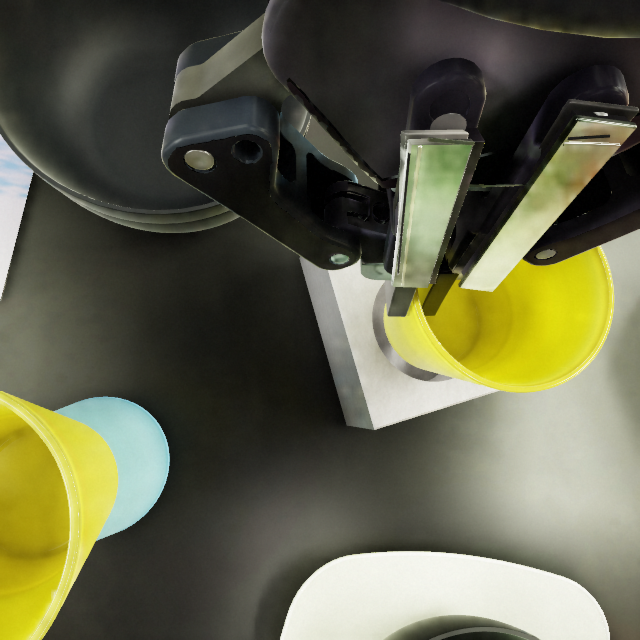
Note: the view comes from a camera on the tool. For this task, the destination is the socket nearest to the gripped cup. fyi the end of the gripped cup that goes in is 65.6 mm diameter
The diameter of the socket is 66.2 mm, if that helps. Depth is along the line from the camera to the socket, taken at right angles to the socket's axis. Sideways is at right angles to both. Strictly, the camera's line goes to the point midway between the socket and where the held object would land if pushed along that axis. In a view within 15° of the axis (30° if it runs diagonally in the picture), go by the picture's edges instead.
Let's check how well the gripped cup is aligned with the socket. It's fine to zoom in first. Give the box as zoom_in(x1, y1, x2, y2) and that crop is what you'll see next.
zoom_in(320, 160, 580, 420)
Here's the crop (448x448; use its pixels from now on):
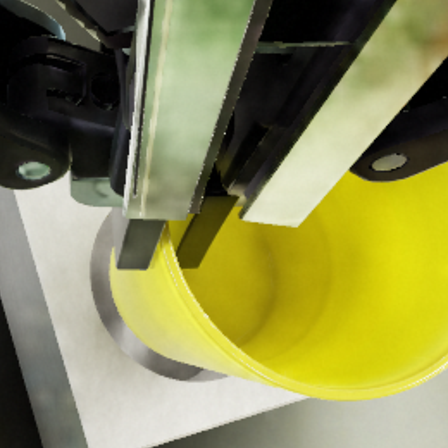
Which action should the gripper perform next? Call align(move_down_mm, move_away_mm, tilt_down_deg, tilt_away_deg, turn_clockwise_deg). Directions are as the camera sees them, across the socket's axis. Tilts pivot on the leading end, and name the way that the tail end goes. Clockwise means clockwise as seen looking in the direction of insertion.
align(-0.2, 0.0, 0, 3, 0)
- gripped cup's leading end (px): [193, 276]
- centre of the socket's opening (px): [190, 277]
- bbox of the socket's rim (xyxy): [90, 177, 286, 382]
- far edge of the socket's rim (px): [275, 238]
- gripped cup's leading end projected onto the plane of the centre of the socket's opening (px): [190, 277]
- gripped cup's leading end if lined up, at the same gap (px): [193, 276]
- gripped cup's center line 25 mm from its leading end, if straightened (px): [229, 259]
